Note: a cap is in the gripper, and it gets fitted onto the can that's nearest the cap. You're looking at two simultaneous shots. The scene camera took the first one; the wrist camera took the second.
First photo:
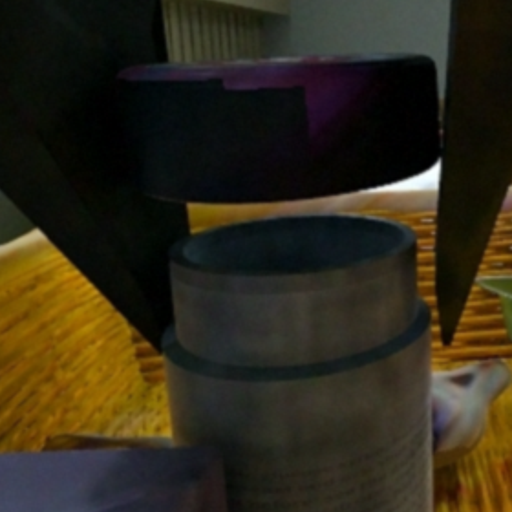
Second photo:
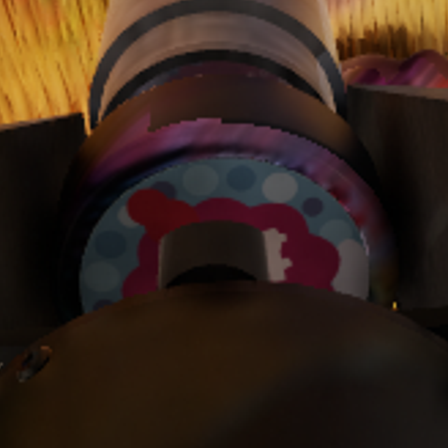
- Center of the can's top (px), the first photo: (299, 238)
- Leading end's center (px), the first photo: (297, 163)
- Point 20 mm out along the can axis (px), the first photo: (292, 119)
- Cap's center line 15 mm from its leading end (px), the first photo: (286, 74)
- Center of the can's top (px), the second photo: (217, 161)
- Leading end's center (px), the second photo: (222, 222)
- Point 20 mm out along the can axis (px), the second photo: (217, 236)
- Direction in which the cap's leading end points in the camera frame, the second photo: [-0.05, -0.45, 0.89]
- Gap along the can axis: 12.3 mm
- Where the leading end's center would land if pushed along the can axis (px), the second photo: (222, 177)
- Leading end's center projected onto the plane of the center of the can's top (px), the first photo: (301, 233)
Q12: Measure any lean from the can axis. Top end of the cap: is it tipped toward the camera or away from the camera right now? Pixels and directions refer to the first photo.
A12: toward
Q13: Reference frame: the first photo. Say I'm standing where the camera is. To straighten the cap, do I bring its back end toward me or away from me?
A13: Away
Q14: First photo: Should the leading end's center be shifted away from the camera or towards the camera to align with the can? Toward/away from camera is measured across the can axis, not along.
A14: Towards
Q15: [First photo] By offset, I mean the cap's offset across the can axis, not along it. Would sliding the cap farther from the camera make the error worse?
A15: Yes
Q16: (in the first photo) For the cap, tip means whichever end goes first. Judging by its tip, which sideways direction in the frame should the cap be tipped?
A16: Left
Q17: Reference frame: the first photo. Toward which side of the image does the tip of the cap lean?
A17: Right
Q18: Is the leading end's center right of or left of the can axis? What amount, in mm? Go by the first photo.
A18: Right, 0.3 mm
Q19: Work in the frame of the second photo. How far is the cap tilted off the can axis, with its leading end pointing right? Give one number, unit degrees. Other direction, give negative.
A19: -1
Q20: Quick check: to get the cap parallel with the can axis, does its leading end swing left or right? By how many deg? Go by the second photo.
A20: Right, 1°
